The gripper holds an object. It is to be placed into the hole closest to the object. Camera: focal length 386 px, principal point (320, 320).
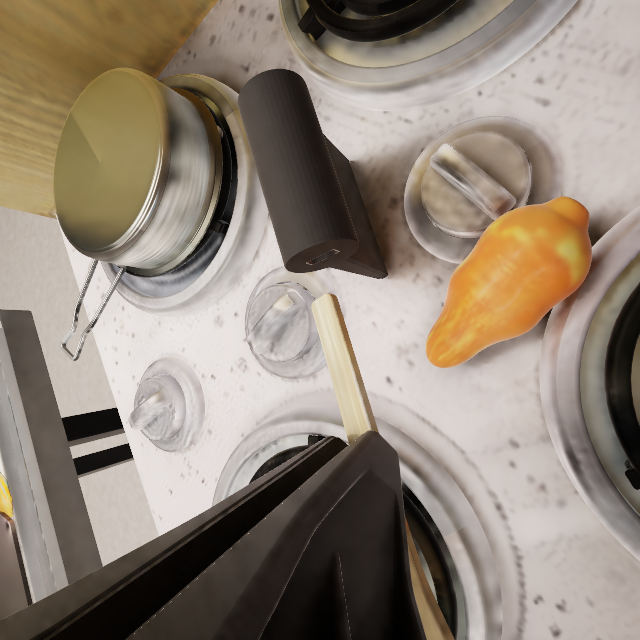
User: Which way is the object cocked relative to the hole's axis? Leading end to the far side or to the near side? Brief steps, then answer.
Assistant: If it were straight, the object would be seen about 77° from end-on
It's seen about 65° from end-on
Its back end leans 77 - 65 = 12° to the near side, so its leading end points to the far side
Answer: far side

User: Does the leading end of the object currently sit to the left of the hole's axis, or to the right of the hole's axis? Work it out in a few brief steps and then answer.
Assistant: Leading end at (322, 298), hole at (322, 257)
Gap along the axis ≈ 11.9 mm
Pushed straight in, it lands at (310, 260)
Its miss has a component of 12.1 px left
Scale that way ≈ 3.4 px/mm
Offset = 12.1 / 3.4 = 3.6 mm
Answer: left
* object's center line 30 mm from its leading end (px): (352, 399)
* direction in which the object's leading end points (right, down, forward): [-0.25, -0.89, 0.38]
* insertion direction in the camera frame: [-0.28, -0.94, 0.18]
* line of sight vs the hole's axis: 71 degrees
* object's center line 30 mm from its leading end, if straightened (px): (353, 400)
